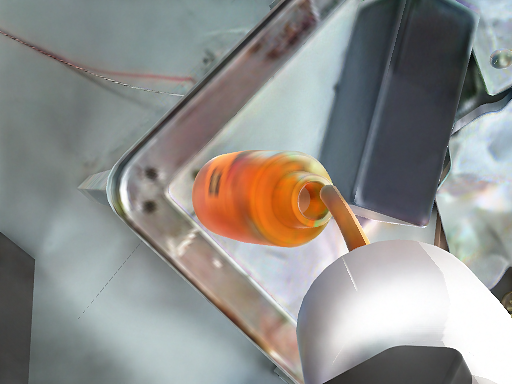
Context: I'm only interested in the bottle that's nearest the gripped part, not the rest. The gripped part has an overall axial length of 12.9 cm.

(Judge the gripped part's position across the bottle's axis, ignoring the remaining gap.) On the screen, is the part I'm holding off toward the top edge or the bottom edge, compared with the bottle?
top
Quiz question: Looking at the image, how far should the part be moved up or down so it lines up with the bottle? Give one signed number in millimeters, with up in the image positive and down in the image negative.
-3 mm
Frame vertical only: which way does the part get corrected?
Toward the bottom
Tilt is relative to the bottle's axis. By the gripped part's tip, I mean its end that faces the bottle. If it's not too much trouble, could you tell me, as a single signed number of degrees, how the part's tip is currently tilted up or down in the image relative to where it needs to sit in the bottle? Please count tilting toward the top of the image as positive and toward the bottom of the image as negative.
+16°
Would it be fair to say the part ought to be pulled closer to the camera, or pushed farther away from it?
pushed
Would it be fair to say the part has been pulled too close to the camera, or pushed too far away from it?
pulled
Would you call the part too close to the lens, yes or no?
Yes
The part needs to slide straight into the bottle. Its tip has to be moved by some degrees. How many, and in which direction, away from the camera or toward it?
21 degrees, toward the camera.
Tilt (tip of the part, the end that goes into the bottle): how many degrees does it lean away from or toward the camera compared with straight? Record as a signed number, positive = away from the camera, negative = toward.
21°
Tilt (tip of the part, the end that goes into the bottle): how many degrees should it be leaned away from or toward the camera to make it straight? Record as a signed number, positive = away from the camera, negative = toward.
-21°
